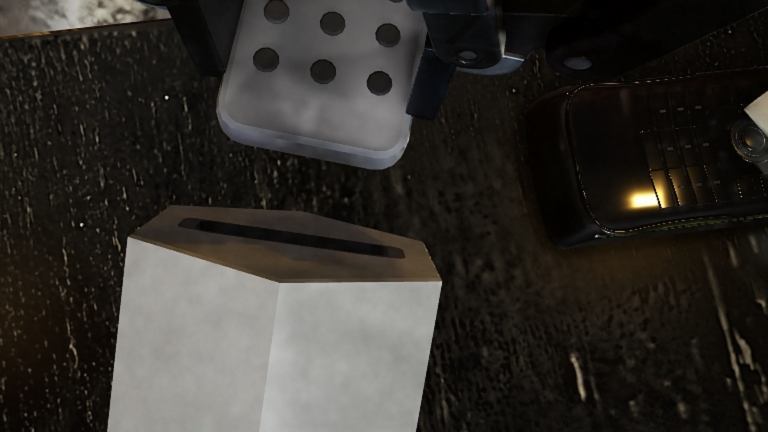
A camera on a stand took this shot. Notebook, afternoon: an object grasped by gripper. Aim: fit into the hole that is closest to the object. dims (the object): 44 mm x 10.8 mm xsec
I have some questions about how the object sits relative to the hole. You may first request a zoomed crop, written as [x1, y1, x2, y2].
[120, 0, 520, 400]
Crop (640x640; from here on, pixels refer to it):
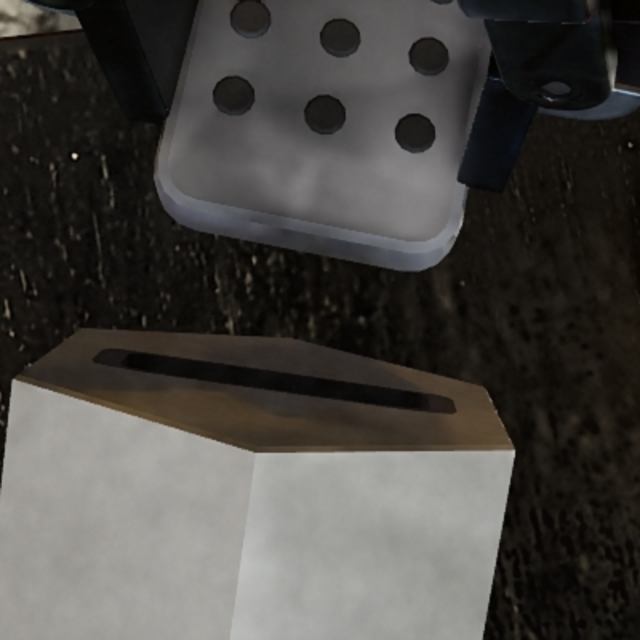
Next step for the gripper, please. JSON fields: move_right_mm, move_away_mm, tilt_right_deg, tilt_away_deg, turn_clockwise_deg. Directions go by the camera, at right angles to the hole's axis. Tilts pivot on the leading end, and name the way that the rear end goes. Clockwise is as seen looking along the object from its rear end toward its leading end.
{"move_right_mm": -0.4, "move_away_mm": 1.9, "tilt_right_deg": -3, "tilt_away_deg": -22, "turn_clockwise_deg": 1}
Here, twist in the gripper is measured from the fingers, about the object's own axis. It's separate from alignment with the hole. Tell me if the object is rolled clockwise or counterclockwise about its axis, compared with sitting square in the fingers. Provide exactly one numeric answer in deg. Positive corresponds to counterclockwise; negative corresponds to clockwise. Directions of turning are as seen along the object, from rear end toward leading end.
4
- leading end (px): [300, 245]
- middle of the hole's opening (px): [277, 381]
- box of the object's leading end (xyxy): [163, 208, 436, 279]
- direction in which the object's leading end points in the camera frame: [-0.16, 0.96, -0.23]
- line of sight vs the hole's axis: 78 degrees
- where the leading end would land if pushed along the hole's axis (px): [280, 384]
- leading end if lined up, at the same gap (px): [297, 243]
